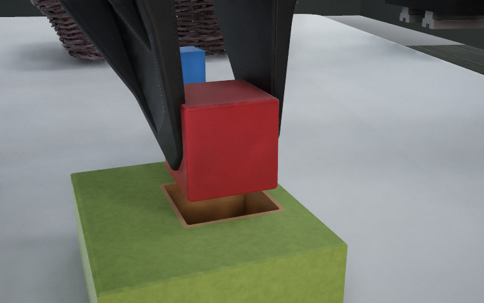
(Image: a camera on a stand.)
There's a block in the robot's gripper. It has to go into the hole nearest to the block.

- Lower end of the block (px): [219, 178]
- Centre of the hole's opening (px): [218, 196]
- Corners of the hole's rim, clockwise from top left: [163, 185], [244, 173], [280, 209], [187, 225]
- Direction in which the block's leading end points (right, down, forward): [0.00, 0.94, 0.34]
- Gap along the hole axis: 6 mm
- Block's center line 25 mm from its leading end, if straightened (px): [218, 102]
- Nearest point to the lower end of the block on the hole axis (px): [218, 178]
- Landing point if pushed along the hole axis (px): [219, 196]
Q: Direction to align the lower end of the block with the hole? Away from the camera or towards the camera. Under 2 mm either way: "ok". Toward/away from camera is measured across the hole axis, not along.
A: ok
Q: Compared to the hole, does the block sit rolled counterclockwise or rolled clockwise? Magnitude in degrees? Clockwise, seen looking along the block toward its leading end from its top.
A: 0 deg
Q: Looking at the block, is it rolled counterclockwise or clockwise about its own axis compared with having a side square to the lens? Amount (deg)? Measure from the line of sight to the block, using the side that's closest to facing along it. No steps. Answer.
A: Counterclockwise, 18 deg
